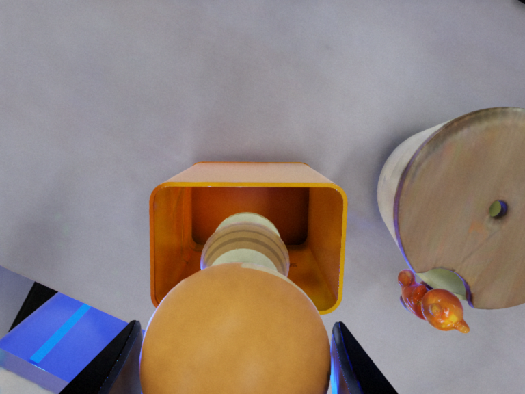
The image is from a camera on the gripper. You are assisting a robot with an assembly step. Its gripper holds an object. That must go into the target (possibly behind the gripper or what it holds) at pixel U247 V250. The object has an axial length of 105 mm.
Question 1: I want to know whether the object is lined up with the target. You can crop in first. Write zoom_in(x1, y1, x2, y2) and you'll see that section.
zoom_in(120, 80, 430, 390)
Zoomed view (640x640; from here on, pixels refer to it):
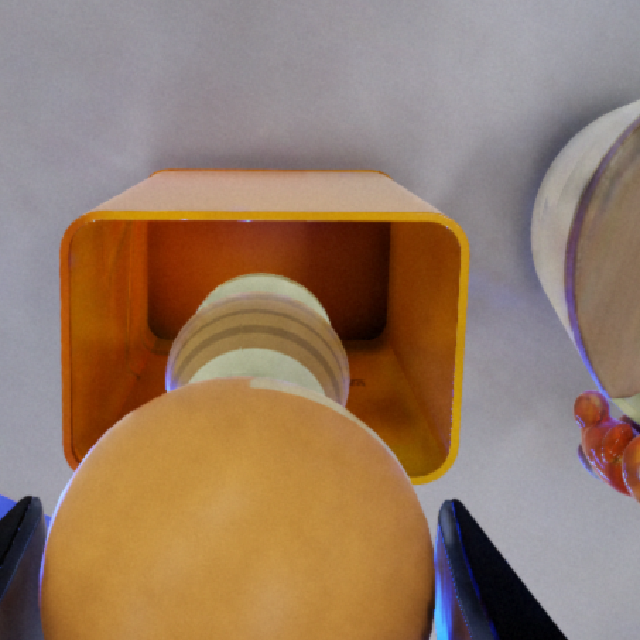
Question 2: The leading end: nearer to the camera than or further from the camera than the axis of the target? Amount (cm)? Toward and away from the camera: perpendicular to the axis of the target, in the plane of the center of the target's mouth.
0.2 cm nearer
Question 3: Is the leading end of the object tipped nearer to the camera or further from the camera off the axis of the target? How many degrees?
3° nearer
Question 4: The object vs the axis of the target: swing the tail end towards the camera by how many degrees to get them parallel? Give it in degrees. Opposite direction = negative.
3
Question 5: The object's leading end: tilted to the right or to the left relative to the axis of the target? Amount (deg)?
0°
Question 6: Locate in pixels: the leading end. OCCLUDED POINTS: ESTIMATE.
[261, 342]
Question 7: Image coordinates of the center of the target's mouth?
[263, 351]
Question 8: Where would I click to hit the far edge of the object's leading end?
[256, 410]
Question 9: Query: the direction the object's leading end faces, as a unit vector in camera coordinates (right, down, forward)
[-0.01, -0.21, 0.98]
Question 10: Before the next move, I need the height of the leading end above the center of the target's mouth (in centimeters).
0.2
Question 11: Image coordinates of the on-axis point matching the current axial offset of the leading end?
[262, 354]
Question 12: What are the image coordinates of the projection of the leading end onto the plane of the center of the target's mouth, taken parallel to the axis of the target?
[261, 339]
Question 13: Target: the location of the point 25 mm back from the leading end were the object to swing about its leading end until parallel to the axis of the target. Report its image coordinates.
[258, 380]
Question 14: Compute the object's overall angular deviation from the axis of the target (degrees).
3
